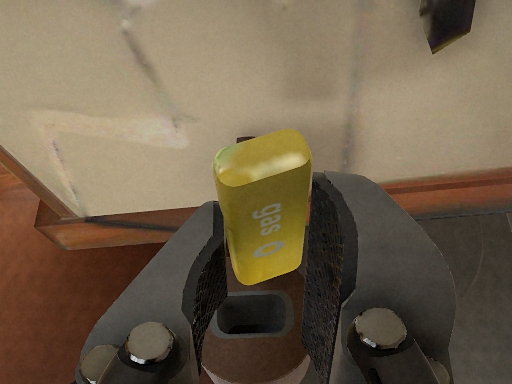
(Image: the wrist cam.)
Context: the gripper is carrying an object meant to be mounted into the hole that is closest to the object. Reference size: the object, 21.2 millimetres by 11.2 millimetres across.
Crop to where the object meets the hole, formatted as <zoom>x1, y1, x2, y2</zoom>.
<zoom>160, 110, 420, 370</zoom>
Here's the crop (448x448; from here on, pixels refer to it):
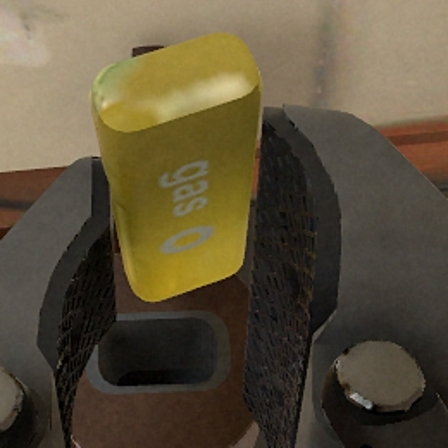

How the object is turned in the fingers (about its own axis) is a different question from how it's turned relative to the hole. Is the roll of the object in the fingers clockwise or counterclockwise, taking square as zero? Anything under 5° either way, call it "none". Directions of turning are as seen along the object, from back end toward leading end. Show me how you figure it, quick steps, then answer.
Across its leading end, its midline runs from (131, 284) to (236, 247)
Square in the fingers, that would run from (128, 265) to (240, 266)
So it's rolled about 21° counterclockwise
Answer: Counterclockwise

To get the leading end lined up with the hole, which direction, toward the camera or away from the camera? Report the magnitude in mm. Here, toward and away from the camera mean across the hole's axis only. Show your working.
Leading end at (184, 265), hole at (157, 351)
Gap along the axis ≈ 13.6 mm
Pushed straight in, it lands at (186, 291)
Its miss has a component of 56.1 px away from the camera
Scale that way ≈ 5.05 px/mm
Offset = 56.1 / 5.05 = 11.1 mm
Answer: Toward, 11.1 mm

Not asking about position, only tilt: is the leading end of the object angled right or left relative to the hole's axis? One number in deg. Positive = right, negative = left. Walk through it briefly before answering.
Leading end at (184, 265)
50 mm back along its center line: (177, 124)
If it were straight, that would be at (175, 125)
The difference has a component of 1.5 px right
At about 7.57 px/mm, that's 1.5 / 7.57 = 0.2 mm
Its back end leans asin(0.2 / 50) = 0° that way
Answer: 0

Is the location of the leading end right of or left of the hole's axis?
Right

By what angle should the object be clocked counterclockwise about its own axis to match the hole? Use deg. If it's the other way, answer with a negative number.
-18

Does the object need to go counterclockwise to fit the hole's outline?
No
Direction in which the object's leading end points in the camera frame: [0.04, 0.50, 0.87]
